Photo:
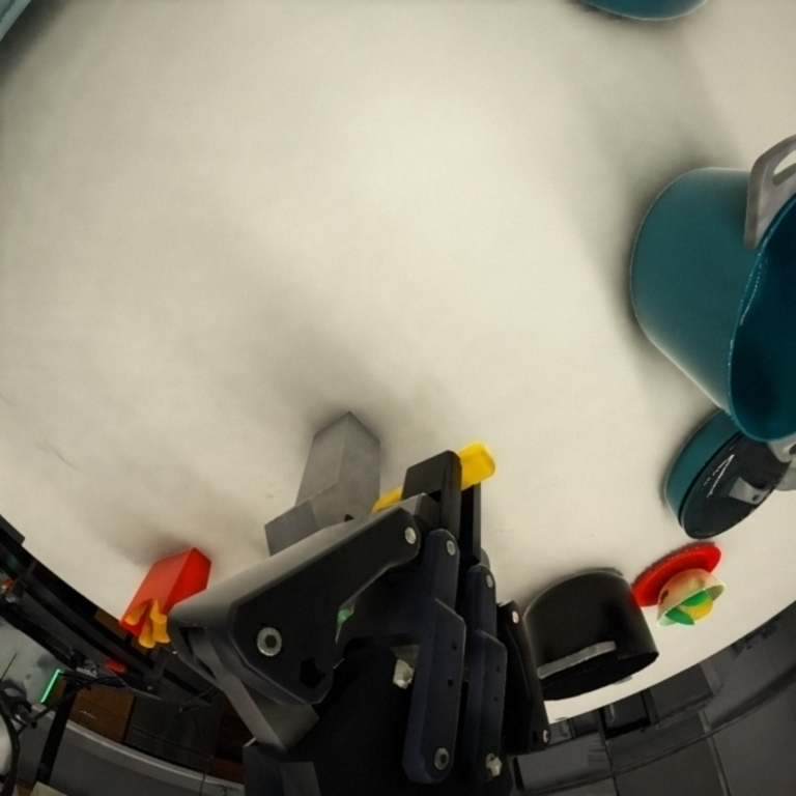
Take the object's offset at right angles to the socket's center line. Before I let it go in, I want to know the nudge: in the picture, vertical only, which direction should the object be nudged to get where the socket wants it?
Down
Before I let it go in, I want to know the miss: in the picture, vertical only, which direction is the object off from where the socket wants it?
Up
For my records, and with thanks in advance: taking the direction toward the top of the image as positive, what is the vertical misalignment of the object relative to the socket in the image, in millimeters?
+2.5 mm
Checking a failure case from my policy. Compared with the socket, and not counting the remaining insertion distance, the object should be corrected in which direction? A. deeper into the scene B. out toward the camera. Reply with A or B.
B
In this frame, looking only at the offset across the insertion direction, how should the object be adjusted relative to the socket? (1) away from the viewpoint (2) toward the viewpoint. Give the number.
2
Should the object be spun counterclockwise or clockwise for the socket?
Counterclockwise
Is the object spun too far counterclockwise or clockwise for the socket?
Clockwise
